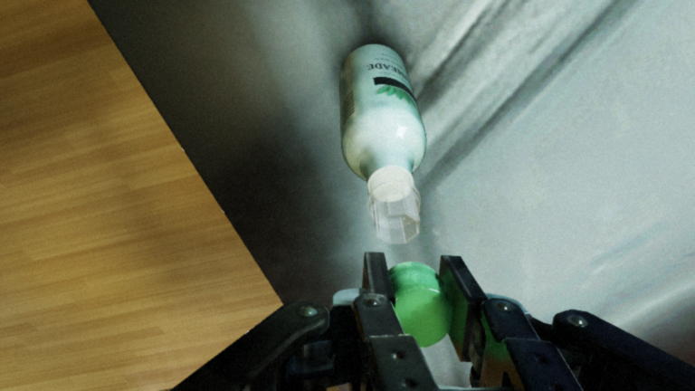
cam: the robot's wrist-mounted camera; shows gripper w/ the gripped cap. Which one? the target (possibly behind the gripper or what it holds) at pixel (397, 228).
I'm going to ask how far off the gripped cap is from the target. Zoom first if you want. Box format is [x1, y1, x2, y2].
[310, 140, 520, 350]
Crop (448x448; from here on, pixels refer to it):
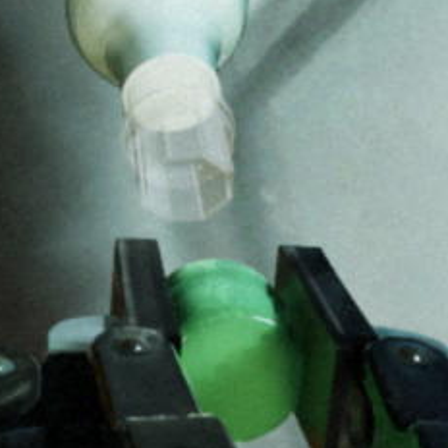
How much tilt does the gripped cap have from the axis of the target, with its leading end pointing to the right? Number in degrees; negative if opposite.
-5
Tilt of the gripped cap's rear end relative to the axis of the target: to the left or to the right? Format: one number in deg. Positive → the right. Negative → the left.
5
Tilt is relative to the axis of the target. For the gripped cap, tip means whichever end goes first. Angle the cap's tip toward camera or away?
toward
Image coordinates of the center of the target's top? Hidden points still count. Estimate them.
[186, 188]
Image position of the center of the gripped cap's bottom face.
[211, 322]
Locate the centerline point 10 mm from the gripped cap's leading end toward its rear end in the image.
[222, 350]
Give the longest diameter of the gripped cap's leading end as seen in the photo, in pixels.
140 px
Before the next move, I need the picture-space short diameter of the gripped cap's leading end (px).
125 px
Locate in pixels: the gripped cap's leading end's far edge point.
[224, 382]
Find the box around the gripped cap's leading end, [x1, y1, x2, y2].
[142, 258, 281, 384]
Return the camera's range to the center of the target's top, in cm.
19.7 cm
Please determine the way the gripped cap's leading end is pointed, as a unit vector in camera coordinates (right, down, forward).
[-0.04, -0.27, 0.96]
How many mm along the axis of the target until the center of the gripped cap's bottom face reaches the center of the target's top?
34.3 mm
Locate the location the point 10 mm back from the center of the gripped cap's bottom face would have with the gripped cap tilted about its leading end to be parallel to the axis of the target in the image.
[219, 369]
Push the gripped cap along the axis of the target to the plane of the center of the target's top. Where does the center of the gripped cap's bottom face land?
[189, 189]
